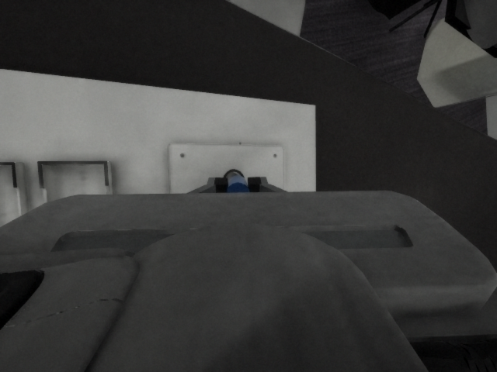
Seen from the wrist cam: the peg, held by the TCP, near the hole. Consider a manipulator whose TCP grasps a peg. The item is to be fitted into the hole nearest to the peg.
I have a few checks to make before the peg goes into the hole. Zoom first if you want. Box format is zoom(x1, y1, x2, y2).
zoom(190, 130, 290, 230)
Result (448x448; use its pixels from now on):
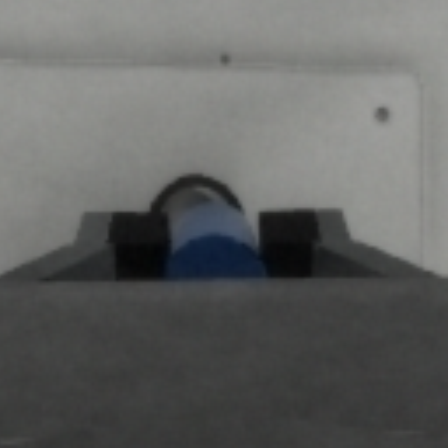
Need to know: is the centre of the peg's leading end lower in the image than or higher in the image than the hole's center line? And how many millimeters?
Lower, 2 mm
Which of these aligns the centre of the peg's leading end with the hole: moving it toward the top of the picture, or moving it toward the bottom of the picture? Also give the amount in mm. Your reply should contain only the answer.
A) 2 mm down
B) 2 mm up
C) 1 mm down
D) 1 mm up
B
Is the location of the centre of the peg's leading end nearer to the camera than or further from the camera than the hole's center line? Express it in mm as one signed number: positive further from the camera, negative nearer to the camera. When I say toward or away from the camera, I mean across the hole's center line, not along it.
0
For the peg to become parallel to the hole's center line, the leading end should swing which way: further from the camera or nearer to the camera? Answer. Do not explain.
Nearer
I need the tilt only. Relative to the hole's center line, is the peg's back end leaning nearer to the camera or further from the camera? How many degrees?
Nearer, 20.7°
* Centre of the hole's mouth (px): (196, 227)
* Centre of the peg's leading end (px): (213, 241)
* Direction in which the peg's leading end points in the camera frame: [-0.05, -0.15, 0.99]
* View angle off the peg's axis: 8.4°
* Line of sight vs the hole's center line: 20.7°
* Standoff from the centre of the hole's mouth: 10 mm
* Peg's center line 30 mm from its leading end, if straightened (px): (277, 250)
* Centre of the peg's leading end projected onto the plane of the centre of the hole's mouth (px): (196, 239)
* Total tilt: 22.1°
